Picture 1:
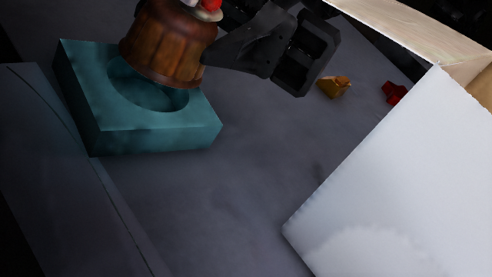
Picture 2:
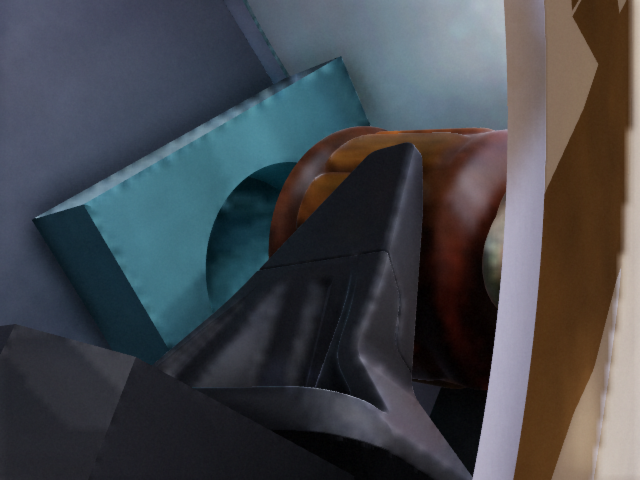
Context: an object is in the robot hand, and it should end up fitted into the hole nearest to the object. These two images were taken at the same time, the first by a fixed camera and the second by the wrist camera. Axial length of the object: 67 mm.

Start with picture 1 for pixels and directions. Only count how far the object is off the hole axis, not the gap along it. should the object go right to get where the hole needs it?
no

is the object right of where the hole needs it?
yes

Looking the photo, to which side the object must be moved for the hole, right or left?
Left

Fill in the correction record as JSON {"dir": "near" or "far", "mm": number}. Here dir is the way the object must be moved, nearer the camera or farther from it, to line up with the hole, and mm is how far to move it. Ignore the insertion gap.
{"dir": "far", "mm": 5}

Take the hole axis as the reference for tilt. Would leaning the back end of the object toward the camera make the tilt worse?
No
